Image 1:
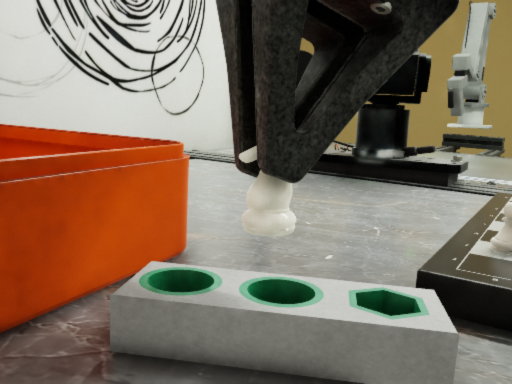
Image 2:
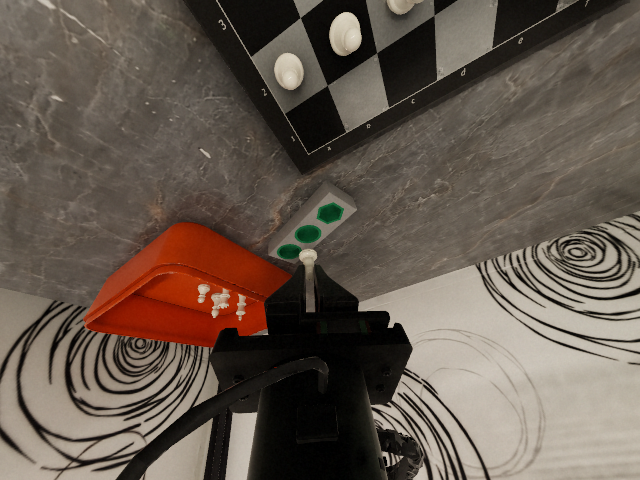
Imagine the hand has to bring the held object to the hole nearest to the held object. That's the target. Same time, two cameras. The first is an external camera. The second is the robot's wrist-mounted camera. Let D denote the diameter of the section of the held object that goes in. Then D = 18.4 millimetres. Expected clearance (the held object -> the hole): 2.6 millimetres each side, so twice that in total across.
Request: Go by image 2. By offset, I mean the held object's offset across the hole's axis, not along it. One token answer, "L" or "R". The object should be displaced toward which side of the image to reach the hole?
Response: R
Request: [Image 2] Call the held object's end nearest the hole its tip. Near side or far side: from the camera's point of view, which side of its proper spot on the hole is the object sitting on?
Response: Far side
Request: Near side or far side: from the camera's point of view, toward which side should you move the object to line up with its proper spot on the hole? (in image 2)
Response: Near side
